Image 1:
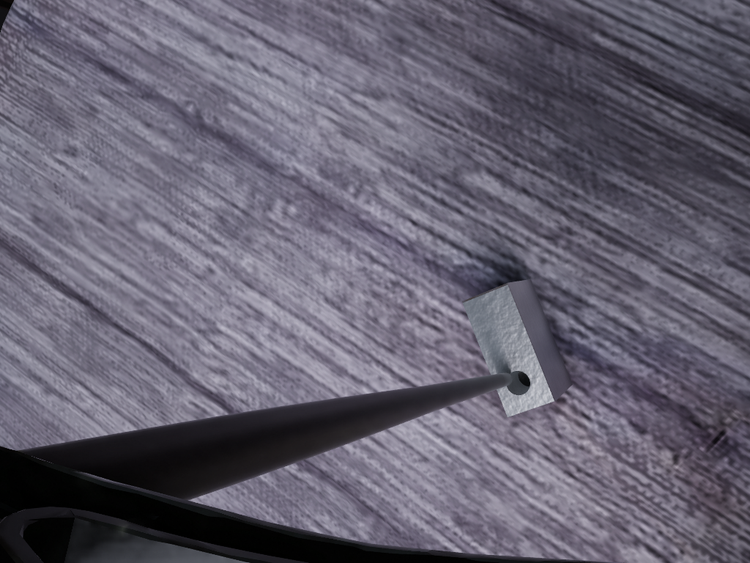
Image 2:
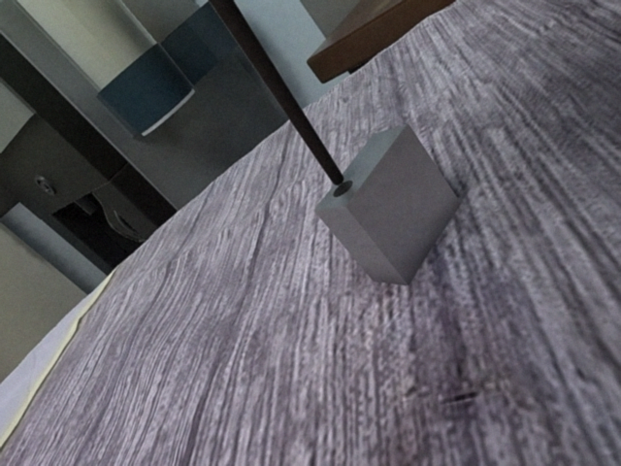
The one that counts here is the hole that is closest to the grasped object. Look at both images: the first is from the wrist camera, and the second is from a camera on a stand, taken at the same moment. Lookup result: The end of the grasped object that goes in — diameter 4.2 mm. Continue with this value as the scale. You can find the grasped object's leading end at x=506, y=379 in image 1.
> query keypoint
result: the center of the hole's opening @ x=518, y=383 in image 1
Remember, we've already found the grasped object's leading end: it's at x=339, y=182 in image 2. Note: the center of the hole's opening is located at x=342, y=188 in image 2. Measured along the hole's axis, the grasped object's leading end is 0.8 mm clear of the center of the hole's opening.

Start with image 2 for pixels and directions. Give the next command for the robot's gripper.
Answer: Swing the grasped object's rear end 5° to the left, pivoting on its leading end. Shift the grasped object 3.3 mm nearer to the camera. Then guide it straight in.
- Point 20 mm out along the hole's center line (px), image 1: x=502, y=394
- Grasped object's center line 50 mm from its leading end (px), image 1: x=457, y=391
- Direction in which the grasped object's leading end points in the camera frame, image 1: [0.37, 0.05, 0.93]
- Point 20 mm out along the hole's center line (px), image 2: x=301, y=135
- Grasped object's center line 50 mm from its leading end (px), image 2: x=239, y=29
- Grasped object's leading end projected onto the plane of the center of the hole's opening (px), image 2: x=341, y=184
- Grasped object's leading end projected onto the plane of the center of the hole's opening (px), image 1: x=507, y=378

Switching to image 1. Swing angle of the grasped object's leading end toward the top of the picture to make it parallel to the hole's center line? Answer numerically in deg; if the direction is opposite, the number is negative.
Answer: 5

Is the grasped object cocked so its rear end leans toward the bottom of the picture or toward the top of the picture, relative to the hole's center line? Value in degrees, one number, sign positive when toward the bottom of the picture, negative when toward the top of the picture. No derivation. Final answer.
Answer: -5
